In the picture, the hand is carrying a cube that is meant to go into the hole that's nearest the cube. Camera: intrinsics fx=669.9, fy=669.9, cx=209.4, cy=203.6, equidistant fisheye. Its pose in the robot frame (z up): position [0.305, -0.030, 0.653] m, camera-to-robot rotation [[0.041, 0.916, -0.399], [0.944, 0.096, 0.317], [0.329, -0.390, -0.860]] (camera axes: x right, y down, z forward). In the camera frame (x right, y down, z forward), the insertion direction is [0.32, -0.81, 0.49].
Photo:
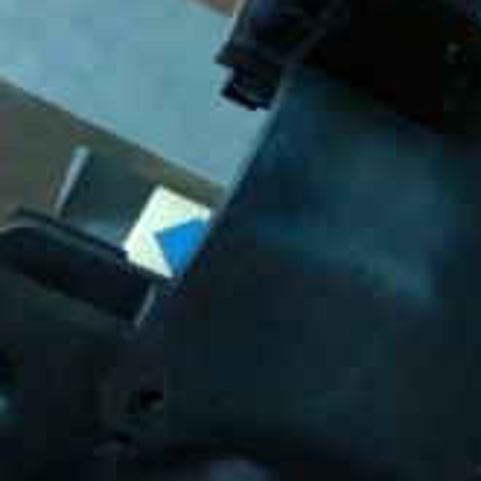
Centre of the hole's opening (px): (145, 226)
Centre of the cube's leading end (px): (219, 257)
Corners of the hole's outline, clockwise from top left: (77, 144), (261, 233), (198, 290), (52, 221)
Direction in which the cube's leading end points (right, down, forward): [0.32, -0.83, 0.46]
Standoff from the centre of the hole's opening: 1.1 mm
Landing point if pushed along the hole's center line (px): (220, 254)
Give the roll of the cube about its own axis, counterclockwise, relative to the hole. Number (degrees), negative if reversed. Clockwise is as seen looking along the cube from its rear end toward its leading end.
1
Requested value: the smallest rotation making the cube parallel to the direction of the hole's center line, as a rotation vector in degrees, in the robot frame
[-1, -1, -1]
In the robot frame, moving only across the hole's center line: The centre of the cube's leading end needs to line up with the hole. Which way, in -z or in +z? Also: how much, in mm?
-z, 4.9 mm
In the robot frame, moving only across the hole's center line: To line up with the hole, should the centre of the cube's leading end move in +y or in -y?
-y
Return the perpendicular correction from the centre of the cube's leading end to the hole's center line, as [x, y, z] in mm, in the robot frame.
[-8.2, -20.1, -4.9]
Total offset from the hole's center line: 22.2 mm
